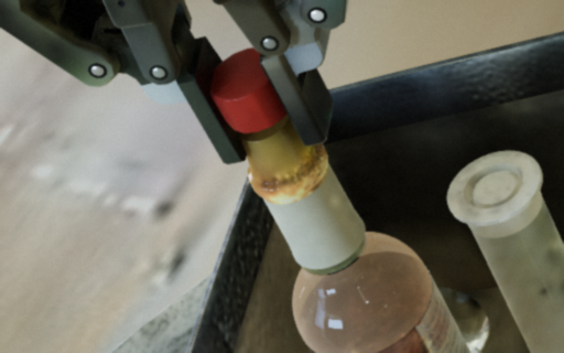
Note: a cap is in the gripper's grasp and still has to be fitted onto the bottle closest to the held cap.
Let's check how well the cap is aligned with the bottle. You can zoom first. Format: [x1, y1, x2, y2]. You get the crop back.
[190, 50, 330, 190]
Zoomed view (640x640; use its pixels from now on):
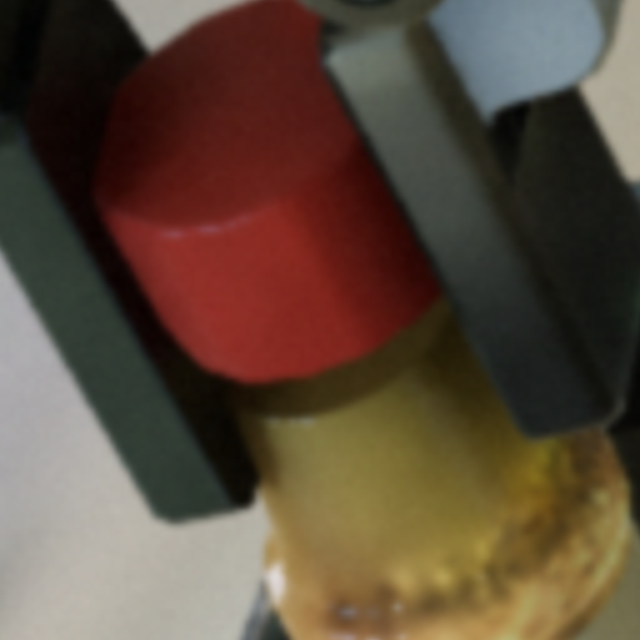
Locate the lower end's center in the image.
(327, 260)
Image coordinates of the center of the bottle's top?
(335, 327)
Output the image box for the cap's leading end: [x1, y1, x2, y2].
[174, 142, 482, 380]
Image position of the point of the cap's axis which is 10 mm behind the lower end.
(268, 154)
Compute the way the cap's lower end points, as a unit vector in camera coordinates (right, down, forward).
[0.39, 0.70, 0.60]
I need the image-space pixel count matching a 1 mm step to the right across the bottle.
14.4
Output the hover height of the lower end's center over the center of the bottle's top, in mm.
7.1
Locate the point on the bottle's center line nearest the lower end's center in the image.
(295, 253)
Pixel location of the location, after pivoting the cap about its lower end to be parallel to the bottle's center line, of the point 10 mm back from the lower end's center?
(270, 155)
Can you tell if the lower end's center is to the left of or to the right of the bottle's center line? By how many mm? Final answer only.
1.7 mm right
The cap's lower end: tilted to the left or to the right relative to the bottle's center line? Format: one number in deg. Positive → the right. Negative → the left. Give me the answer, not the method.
0
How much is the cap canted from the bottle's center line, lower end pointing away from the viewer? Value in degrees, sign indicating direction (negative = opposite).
-1
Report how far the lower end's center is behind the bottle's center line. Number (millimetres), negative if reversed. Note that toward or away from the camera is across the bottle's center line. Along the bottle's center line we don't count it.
-2.6
